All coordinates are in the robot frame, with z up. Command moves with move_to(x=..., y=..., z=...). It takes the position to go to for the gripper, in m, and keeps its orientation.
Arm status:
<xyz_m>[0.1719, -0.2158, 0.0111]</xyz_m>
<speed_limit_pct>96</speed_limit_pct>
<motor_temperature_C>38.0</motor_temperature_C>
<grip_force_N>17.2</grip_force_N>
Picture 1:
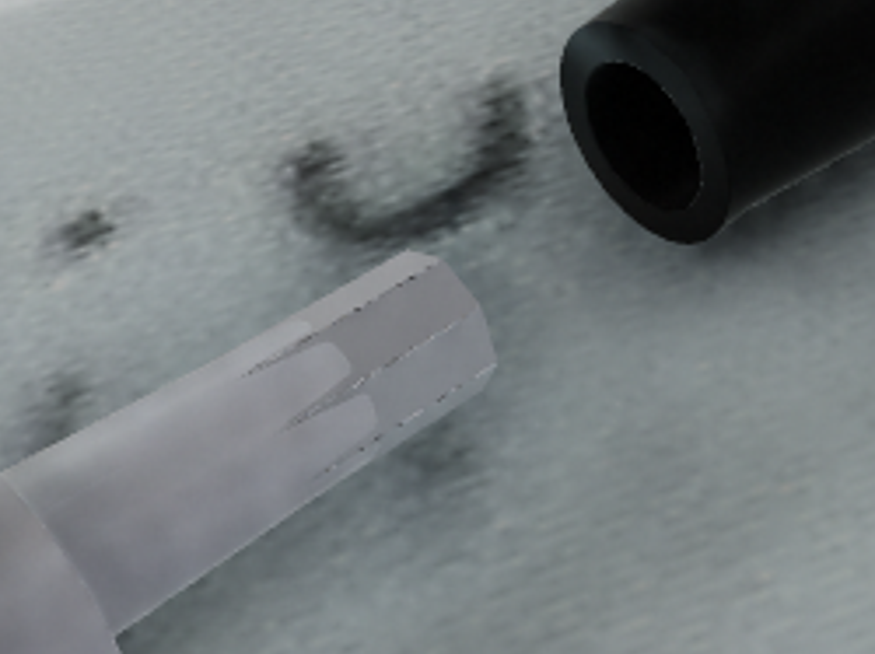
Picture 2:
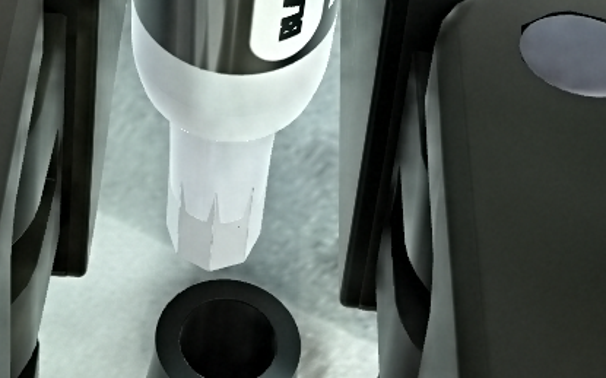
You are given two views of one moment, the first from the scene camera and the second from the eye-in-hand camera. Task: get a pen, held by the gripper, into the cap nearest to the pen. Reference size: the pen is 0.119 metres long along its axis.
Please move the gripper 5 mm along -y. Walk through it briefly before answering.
Now at [0.1719, -0.2158, 0.0111]
Move by [0.0000, -0.0050, 0.0000]
x: 0.1719 + 0.0000 = 0.1719
y: -0.2158 - 0.0050 = -0.2208
z: 0.0111 + 0.0000 = 0.0111
Answer: move_to(x=0.1719, y=-0.2208, z=0.0111)
